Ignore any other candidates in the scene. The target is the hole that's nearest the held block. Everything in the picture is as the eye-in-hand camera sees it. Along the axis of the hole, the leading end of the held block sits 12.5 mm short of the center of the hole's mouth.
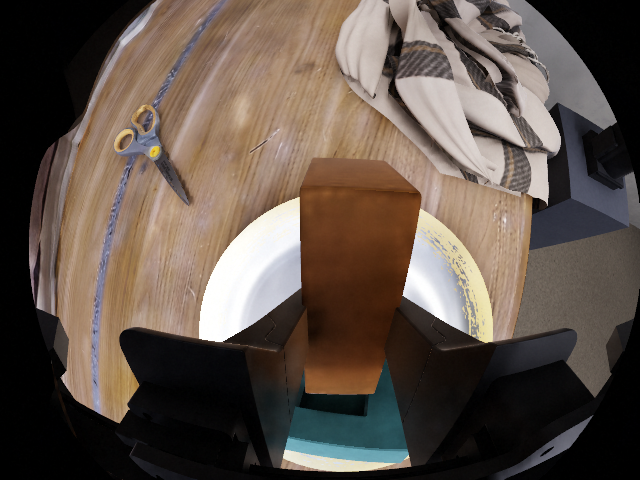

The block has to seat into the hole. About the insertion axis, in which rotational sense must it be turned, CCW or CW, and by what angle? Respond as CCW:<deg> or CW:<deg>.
CW:8
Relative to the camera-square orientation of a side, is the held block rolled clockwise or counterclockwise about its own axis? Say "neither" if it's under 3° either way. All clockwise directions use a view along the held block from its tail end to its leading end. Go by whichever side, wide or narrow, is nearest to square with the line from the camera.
counterclockwise
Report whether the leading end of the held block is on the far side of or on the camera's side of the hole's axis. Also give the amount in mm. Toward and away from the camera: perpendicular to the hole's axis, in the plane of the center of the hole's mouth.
1.7 mm to the far side
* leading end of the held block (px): (339, 354)
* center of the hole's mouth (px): (337, 369)
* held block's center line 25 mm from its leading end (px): (342, 323)
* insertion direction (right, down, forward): [-0.02, 0.89, 0.45]
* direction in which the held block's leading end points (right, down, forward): [-0.02, 0.89, 0.45]
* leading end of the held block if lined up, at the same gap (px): (339, 357)
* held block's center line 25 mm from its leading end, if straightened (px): (342, 323)
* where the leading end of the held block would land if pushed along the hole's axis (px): (337, 367)
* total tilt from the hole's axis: 0°
